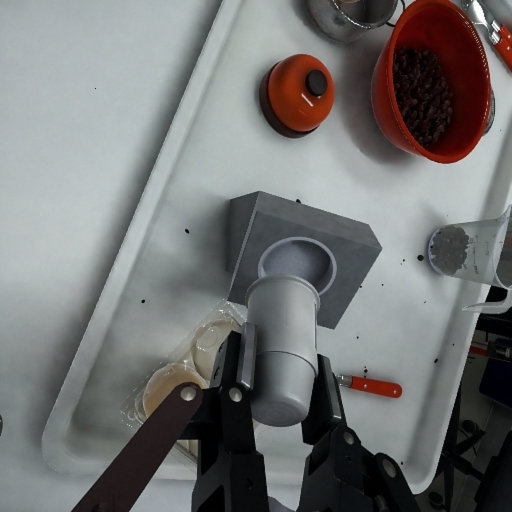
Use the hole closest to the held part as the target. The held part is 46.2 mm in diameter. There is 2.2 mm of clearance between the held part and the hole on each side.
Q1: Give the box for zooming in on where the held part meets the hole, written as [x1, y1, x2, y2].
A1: [190, 180, 490, 480]
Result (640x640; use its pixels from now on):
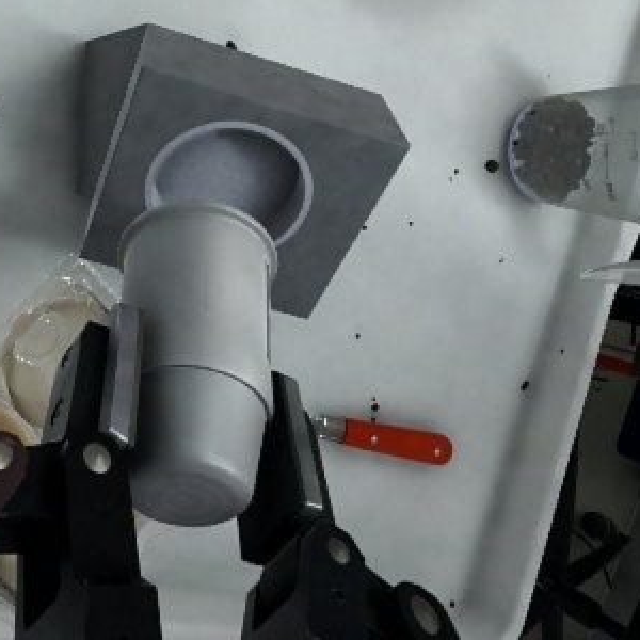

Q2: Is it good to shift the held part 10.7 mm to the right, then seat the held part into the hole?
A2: Not yet. Tilt the held part's back end 3.2 degrees to the right and 5.3 degrees toward the viewer, pivoting on its leading end. Then make that move, and guide it straight in.
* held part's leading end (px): (196, 258)
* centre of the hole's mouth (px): (227, 195)
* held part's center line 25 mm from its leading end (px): (193, 325)
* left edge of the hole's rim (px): (152, 199)
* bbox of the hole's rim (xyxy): [152, 128, 305, 254]
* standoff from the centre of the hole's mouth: 32.7 mm
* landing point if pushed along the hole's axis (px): (195, 195)
